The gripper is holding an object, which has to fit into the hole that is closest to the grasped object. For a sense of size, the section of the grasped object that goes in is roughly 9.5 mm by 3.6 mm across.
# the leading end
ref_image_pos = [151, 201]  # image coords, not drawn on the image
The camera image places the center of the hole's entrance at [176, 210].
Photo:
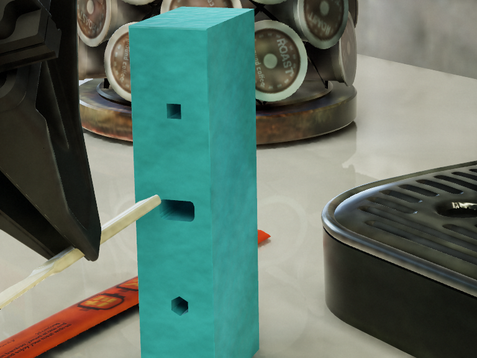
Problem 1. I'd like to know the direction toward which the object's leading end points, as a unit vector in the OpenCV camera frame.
[0.33, -0.24, 0.91]
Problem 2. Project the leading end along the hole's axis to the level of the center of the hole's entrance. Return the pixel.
[161, 194]
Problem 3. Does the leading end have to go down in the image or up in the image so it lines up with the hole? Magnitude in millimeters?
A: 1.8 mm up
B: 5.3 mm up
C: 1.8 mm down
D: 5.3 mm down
D
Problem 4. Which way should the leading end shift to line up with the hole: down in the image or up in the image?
Down
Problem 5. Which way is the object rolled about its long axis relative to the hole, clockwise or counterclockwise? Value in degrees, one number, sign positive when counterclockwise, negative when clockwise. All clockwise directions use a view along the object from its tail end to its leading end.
24
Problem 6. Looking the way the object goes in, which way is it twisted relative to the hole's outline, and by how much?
Counterclockwise, 24°
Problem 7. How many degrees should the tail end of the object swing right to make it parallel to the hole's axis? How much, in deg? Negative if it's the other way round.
0
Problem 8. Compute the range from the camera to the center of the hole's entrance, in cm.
49.9 cm
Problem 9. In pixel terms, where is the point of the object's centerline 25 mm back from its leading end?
[122, 220]
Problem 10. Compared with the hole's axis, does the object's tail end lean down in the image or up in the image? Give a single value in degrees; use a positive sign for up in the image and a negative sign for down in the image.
0
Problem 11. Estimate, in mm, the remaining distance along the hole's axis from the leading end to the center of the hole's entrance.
9.5 mm
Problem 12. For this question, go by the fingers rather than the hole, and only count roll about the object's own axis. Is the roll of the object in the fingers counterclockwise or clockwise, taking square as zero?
Counterclockwise
